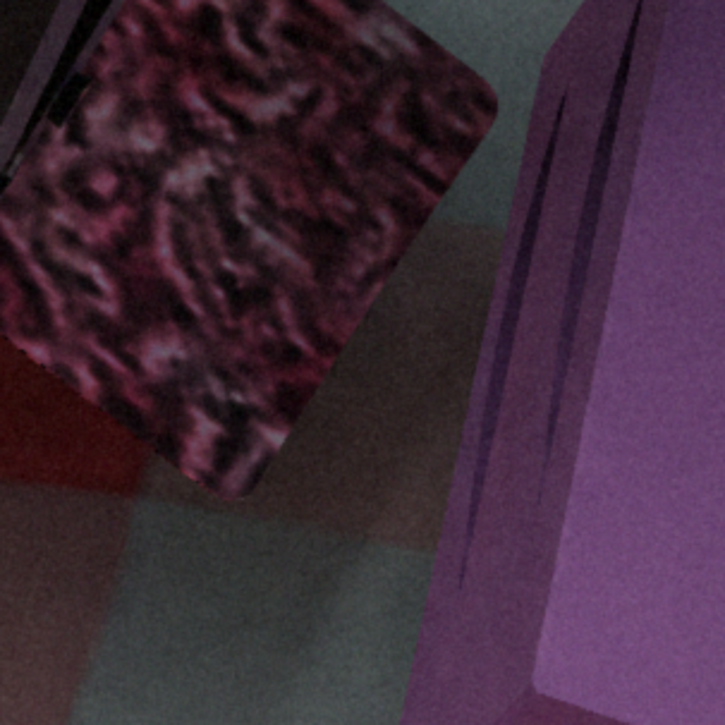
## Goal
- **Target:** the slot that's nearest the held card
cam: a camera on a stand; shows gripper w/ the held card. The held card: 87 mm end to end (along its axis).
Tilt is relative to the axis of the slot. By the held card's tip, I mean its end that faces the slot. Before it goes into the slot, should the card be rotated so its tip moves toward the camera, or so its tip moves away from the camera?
It should be rotated so its tip moves away from the camera.

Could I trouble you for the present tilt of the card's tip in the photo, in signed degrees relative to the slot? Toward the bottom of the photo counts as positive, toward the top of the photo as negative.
+17°

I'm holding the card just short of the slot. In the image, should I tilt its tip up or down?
Up
